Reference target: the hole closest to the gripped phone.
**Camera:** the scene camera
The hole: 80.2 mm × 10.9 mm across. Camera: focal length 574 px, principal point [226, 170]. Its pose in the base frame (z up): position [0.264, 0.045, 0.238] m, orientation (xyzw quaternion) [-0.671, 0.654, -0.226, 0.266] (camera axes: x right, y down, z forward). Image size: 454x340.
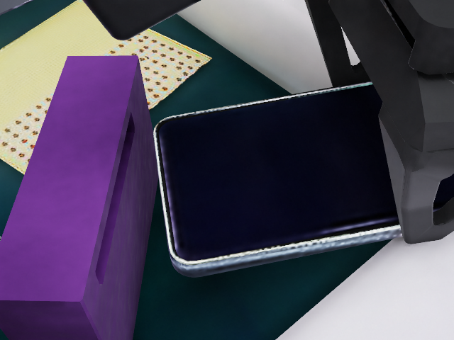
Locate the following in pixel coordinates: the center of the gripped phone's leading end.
[161, 193]
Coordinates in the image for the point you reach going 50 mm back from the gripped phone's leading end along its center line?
[283, 170]
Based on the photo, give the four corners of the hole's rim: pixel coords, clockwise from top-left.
[131, 110], [135, 129], [101, 289], [94, 272]
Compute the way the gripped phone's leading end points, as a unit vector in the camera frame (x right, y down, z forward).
[-0.98, 0.18, -0.06]
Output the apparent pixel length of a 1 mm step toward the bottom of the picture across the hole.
2.6
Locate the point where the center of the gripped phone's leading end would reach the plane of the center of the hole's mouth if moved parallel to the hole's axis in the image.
[121, 193]
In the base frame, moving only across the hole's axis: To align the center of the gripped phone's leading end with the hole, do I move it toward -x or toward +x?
-x
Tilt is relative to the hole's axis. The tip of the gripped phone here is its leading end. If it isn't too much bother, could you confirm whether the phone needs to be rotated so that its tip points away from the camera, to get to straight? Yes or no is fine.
Yes
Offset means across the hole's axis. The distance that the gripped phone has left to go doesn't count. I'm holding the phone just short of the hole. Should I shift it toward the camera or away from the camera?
I should shift it toward the camera.
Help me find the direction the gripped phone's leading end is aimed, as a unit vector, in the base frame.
[-0.22, 0.97, -0.03]
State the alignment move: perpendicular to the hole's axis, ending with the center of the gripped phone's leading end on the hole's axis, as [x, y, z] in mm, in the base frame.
[-3.1, 0.0, 5.1]
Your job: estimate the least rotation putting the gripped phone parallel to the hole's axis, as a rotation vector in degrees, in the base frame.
[2, 0, -13]
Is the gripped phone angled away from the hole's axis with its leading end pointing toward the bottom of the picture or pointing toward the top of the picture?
Down
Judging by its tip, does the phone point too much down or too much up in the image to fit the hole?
down
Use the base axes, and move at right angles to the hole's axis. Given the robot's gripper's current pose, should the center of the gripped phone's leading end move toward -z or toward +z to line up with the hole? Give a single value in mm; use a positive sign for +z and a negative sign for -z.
5.1
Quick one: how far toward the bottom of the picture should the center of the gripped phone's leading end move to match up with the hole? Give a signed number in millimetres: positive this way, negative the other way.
-0.7
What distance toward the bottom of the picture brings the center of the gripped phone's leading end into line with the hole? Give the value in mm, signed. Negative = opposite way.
-0.7
